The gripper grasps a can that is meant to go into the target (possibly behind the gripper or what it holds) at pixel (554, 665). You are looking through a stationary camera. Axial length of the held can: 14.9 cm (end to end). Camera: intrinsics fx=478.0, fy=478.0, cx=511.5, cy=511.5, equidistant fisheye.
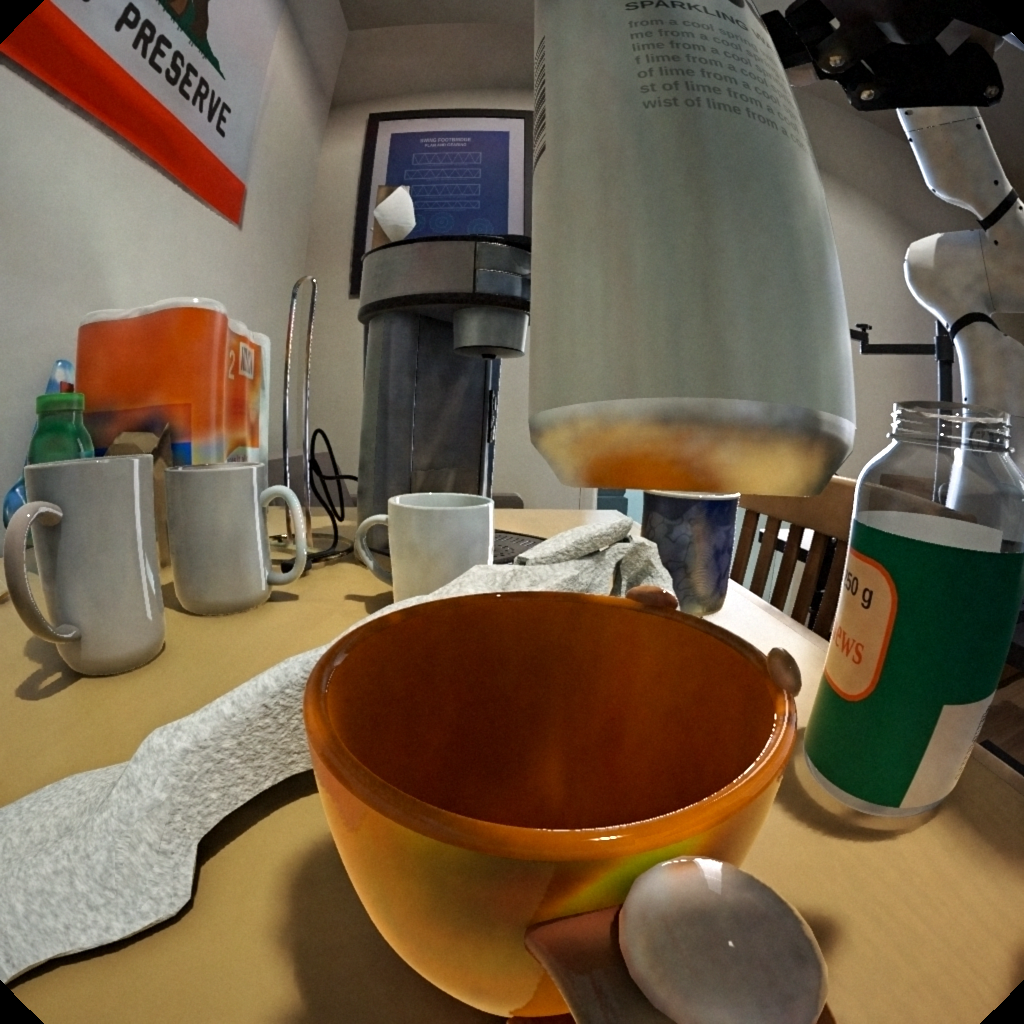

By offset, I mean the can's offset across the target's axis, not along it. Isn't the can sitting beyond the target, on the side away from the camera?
Yes

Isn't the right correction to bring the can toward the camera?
Yes

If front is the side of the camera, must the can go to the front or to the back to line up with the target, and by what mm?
To the front, 9 mm.

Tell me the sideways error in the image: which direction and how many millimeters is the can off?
Right, 22 mm

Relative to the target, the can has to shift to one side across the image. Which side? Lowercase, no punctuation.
left

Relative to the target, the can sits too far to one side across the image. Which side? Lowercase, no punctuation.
right

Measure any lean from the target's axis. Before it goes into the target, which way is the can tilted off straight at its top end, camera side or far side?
Far side

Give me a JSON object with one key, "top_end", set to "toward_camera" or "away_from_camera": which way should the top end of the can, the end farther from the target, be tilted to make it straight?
{"top_end": "toward_camera"}
